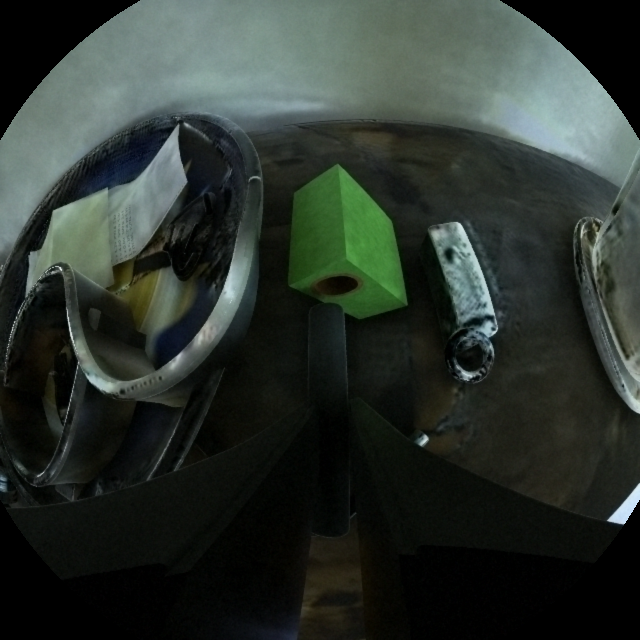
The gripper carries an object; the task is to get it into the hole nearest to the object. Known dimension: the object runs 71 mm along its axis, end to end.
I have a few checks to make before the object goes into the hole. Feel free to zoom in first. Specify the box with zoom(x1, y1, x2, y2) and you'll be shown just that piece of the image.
zoom(220, 220, 470, 470)
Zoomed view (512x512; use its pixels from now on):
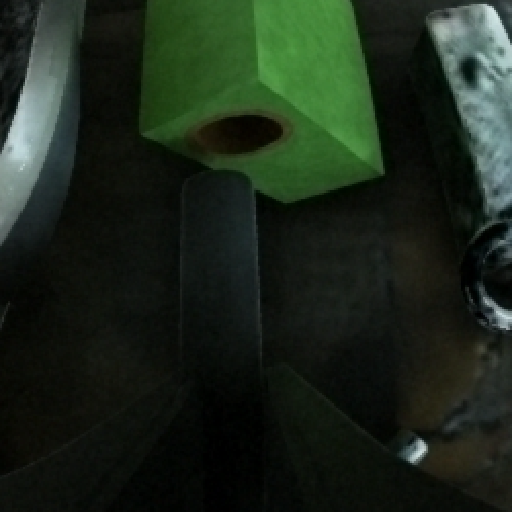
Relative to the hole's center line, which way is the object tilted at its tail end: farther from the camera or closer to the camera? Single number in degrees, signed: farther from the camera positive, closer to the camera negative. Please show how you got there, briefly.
If it were straight, the object would be seen about 67° from end-on
It's seen about 67° from end-on
Its tail end leans 67 - 67 = 0°
So: 0
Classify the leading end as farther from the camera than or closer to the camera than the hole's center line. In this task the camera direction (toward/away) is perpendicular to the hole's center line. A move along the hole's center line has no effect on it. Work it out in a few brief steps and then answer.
Leading end at [217, 178], hole at [238, 135]
Gap along the axis ≈ 5.8 mm
Pushed straight in, it lands at [217, 145]
Its miss has a component of 8.8 px farther from the camera
Scale that way ≈ 2.93 px/mm
Offset = 8.8 / 2.93 = 3.0 mm
So: farther
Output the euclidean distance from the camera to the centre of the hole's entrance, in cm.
8.1 cm
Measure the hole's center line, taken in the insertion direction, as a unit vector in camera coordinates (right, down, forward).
[-0.01, -0.94, 0.35]
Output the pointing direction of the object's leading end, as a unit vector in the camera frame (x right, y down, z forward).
[-0.01, -0.94, 0.35]
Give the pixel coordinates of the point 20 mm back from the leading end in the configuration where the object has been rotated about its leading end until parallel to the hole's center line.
[220, 306]
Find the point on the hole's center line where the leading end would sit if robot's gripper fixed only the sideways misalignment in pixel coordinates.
[240, 169]
